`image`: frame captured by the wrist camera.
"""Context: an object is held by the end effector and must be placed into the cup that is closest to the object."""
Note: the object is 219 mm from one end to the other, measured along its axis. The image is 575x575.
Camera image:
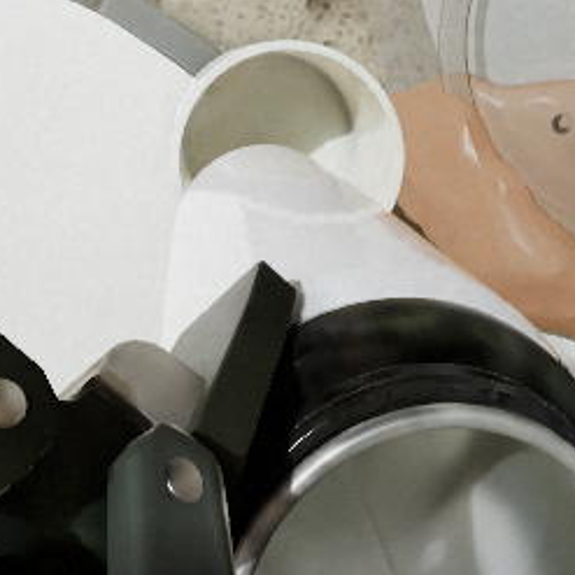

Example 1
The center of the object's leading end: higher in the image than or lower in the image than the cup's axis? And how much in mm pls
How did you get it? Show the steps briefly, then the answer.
Leading end at [264, 233], cup at [289, 158]
Gap along the axis ≈ 3.6 mm
Pushed straight in, it lands at [263, 231]
Its miss has a component of 72.7 px down in the image
Scale that way ≈ 2.55 px/mm
Offset = 72.7 / 2.55 = 28.5 mm
Final answer: Lower, 28.5 mm
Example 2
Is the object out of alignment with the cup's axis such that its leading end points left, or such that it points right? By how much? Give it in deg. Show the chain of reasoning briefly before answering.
Leading end at [264, 233]
50 mm back along its center line: [279, 267]
If it were straight, that would be at [278, 266]
The difference has a component of 1.6 px right
At about 3.06 px/mm, that's 1.6 / 3.06 = 0.5 mm
Its tail end leans asin(0.5 / 50) = 1° that way, so its leading end points left
Final answer: Left, 1°
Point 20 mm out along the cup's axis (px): [295, 165]
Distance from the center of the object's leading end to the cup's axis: 30.2 mm
